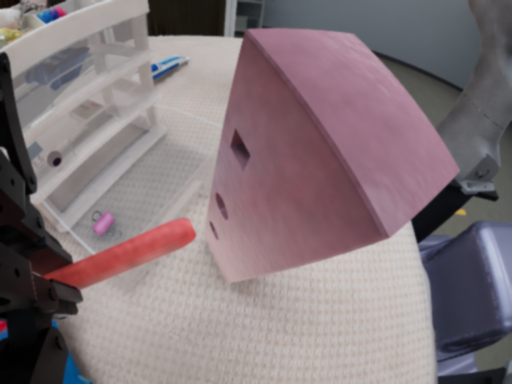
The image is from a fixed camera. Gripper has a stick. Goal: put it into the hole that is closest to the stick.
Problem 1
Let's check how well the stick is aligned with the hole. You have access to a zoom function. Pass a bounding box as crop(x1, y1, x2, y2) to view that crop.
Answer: crop(70, 120, 290, 340)
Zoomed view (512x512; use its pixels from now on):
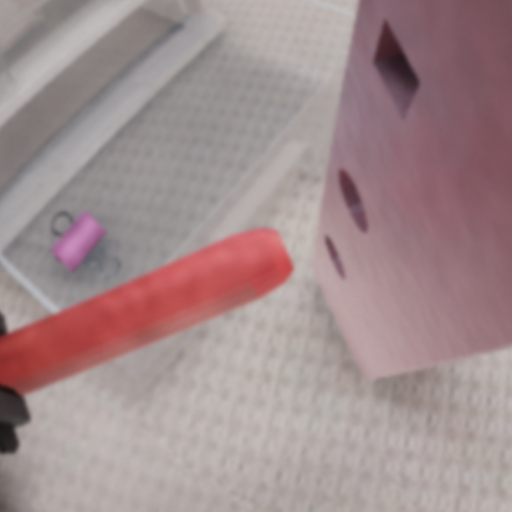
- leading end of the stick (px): (286, 249)
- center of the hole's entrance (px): (352, 200)
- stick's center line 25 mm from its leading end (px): (180, 293)
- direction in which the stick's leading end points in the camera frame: [0.88, -0.36, 0.29]
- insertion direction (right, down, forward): [0.86, -0.34, 0.37]
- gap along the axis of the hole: 18.3 mm
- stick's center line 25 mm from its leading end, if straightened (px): (178, 292)
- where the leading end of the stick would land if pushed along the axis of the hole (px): (363, 218)
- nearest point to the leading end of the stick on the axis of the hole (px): (277, 230)

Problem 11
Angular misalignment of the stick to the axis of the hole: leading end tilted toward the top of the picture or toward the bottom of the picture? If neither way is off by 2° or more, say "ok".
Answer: ok

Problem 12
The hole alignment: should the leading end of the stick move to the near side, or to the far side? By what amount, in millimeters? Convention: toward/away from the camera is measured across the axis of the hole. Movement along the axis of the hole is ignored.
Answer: Unclear from this view: somewhere between 3.0 mm to the near side and 7.0 mm to the far side. A closer look or another angle would help.
